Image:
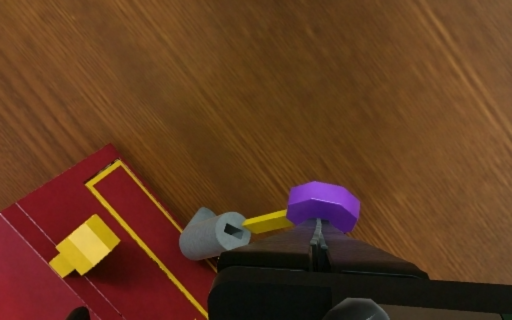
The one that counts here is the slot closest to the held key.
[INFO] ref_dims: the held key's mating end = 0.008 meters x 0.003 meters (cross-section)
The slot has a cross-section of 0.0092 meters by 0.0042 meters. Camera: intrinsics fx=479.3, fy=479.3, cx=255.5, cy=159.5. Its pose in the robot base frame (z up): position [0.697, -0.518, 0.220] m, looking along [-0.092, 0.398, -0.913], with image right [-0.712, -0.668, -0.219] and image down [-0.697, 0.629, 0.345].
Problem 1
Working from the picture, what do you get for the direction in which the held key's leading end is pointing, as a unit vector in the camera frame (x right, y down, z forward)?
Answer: [-0.72, 0.26, 0.65]
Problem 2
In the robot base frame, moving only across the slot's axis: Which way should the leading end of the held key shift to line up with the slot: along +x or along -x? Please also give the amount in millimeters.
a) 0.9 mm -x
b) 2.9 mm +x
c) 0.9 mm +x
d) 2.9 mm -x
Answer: b
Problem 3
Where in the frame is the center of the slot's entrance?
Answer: (233, 231)
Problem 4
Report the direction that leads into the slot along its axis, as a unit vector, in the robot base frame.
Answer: [0.12, 0.84, -0.53]
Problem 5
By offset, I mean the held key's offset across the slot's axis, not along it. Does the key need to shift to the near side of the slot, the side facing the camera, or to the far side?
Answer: near
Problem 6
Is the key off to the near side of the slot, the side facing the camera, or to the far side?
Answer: far
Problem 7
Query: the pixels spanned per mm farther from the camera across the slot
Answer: 2.0
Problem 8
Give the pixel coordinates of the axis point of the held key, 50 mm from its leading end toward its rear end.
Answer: (343, 204)
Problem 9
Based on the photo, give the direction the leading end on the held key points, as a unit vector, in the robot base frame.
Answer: [0.27, 0.90, -0.34]
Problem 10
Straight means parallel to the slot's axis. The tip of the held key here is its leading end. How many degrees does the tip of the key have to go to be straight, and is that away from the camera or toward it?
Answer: 14°, away from the camera
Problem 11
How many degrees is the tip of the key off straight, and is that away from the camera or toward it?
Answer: 14°, toward the camera
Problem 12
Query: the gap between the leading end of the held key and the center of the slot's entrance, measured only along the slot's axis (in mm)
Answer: 1.9 mm
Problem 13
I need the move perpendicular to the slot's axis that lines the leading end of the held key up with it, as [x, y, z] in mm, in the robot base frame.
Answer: [2.9, 2.2, 4.1]
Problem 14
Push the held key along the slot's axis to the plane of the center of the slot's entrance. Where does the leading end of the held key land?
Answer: (244, 228)
